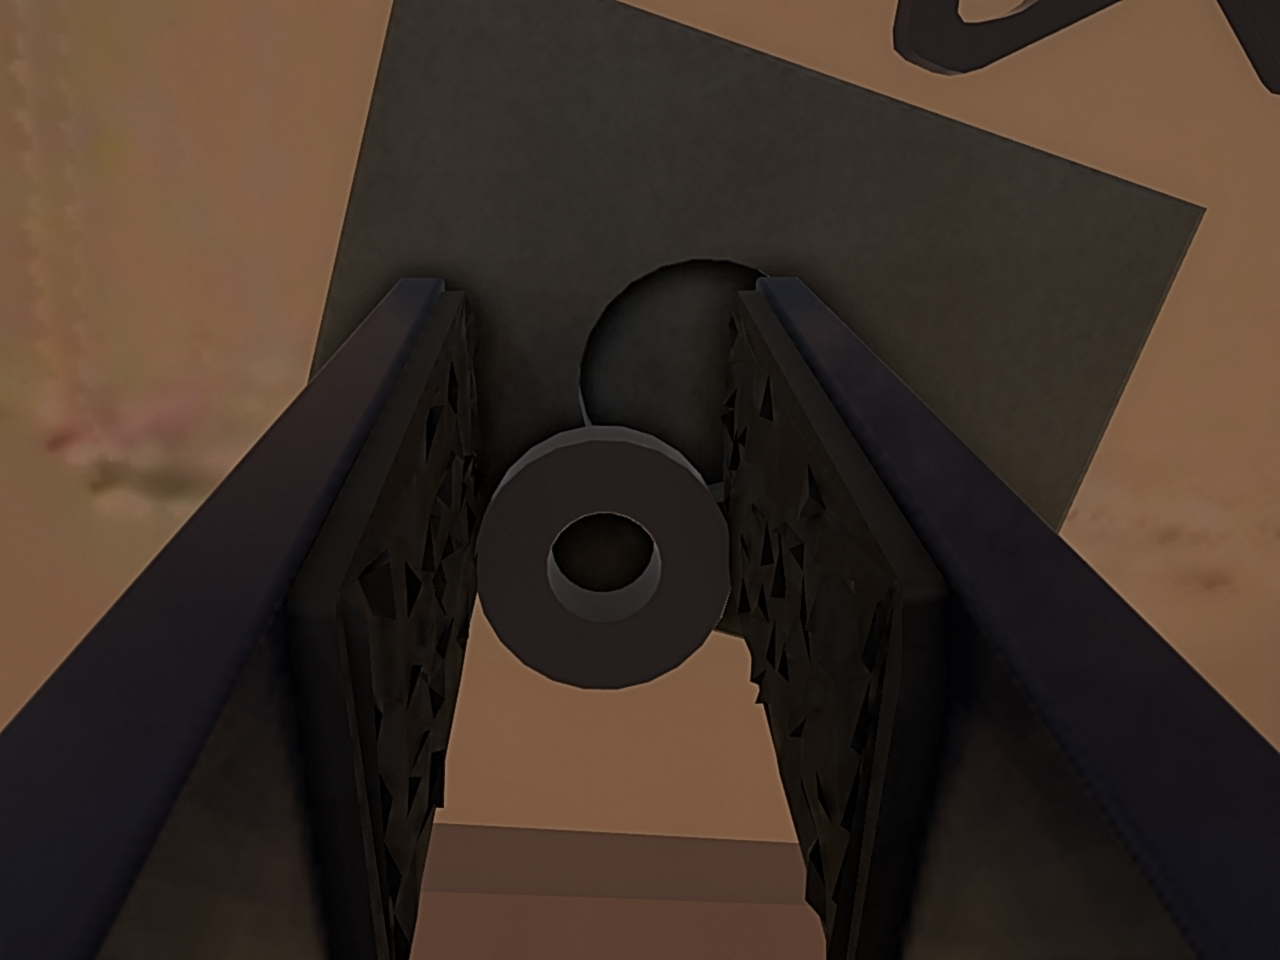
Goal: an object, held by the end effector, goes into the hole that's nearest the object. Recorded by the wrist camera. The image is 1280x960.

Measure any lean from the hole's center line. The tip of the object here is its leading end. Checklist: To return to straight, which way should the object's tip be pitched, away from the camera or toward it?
The tip should be pitched 6° toward the camera.

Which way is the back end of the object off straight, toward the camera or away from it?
Toward the camera, by 6°.

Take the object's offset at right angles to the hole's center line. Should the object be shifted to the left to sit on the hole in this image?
No

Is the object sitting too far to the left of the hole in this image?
Yes

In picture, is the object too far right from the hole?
No

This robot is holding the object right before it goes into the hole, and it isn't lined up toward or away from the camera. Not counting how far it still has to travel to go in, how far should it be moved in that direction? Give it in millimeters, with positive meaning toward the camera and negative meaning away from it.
+12 mm
